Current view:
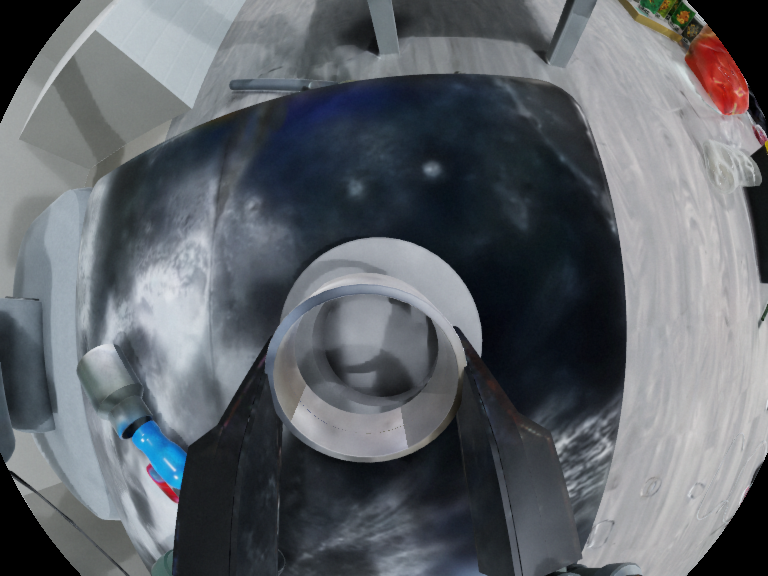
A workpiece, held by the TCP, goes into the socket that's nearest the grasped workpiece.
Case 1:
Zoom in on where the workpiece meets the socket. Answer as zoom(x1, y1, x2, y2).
zoom(280, 190, 540, 450)
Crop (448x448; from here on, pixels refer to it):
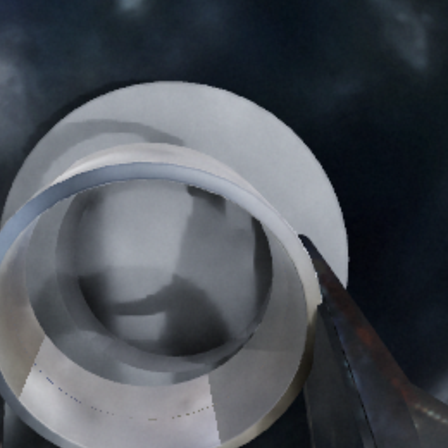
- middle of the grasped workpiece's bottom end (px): (148, 281)
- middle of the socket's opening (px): (161, 264)
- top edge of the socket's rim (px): (162, 150)
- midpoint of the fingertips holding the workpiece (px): (146, 248)
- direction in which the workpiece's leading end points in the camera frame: [-0.05, -0.16, 0.99]
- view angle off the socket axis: 12°
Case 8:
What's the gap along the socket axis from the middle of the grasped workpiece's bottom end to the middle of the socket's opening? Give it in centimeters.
Hard to tell from nearly end-on: about 2.00 to 3.10 cm. A look from the side would help.
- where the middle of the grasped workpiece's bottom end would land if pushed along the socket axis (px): (170, 265)
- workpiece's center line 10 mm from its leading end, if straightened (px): (134, 292)
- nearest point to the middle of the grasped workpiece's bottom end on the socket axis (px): (137, 279)
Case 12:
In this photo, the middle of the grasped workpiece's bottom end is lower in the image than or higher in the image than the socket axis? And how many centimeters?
0.03 cm lower
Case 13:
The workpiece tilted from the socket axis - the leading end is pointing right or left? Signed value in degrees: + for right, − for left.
-11
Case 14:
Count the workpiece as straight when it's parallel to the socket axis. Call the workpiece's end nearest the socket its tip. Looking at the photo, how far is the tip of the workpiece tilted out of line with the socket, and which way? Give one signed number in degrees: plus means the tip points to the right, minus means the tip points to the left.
-11°
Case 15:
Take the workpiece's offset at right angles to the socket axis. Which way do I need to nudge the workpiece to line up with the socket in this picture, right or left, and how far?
Left, 1.8 mm
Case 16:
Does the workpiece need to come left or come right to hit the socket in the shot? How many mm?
Left, 1.8 mm
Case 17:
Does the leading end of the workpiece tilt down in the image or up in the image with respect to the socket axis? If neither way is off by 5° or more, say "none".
up
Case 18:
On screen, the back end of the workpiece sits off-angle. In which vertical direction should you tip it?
Up
